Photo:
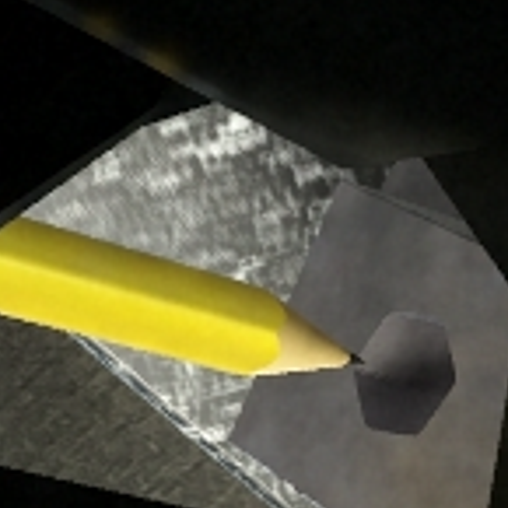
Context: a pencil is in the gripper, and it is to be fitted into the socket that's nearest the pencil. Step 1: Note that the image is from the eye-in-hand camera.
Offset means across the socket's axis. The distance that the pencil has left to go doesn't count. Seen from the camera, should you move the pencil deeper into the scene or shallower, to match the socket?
Shallower
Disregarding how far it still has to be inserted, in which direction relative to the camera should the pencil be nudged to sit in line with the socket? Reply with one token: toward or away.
toward
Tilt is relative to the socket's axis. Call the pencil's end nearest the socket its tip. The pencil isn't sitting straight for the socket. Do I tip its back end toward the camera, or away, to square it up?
Away
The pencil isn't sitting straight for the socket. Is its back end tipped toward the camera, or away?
Toward
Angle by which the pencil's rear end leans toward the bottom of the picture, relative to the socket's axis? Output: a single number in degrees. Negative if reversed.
1
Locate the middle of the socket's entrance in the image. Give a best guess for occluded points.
(403, 373)
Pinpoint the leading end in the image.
(364, 363)
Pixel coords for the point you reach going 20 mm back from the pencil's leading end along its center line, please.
(208, 320)
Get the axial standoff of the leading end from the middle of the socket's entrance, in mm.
1.6 mm
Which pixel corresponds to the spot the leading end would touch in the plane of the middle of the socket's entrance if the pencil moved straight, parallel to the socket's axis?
(377, 367)
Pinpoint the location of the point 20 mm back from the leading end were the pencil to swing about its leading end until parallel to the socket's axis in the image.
(190, 310)
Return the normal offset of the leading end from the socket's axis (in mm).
3.1 mm
